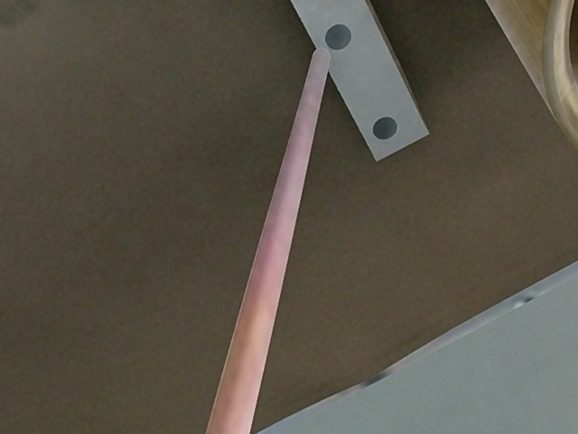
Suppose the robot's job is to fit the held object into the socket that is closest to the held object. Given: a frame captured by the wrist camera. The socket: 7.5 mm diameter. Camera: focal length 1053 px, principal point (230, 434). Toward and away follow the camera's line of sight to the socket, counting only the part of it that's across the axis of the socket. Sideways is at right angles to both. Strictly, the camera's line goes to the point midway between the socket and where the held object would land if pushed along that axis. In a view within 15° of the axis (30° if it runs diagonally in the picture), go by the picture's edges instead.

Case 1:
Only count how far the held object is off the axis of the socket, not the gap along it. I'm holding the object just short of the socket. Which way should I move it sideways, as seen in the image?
Right.
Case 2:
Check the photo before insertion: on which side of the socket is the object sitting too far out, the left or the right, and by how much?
The left, 5.4 mm
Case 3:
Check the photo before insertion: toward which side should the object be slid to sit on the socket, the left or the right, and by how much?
The right, 5.4 mm
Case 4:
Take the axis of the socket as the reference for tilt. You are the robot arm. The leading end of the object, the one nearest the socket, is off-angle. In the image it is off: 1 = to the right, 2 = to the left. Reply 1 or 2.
1
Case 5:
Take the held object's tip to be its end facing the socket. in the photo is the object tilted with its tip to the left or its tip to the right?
right
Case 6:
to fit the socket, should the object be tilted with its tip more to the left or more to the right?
left
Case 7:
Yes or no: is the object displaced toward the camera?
Yes
